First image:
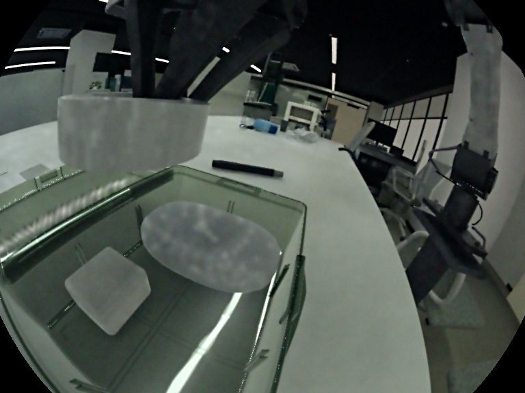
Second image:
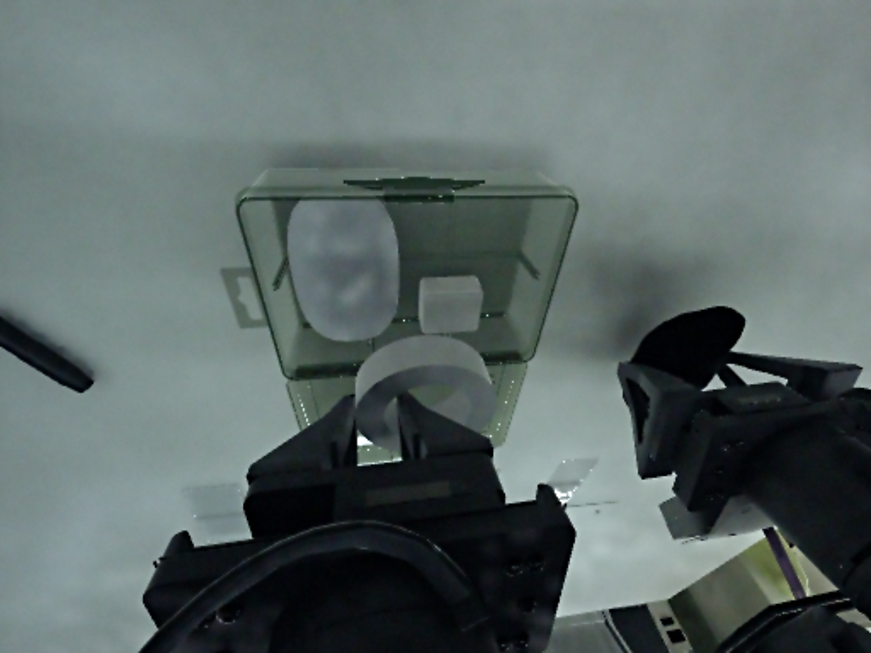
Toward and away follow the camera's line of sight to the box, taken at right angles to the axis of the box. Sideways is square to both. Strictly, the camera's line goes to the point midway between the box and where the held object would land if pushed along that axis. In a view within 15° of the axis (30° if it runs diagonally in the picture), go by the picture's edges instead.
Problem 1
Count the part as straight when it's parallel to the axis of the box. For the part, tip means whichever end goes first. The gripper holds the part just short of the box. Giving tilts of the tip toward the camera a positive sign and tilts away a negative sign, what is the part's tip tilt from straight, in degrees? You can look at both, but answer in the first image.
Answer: -2°

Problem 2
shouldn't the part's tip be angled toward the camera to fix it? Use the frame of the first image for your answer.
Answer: yes

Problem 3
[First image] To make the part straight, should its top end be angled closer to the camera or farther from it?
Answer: It should be angled farther from the camera.

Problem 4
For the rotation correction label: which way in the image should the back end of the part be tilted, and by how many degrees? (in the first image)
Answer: Left, 2°

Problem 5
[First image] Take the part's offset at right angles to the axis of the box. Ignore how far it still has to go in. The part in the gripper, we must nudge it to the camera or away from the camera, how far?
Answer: To the camera, 19.1 mm.

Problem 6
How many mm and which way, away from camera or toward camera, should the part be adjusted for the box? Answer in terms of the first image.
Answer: 19.1 mm toward the camera.

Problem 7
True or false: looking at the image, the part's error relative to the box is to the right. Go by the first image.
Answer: False
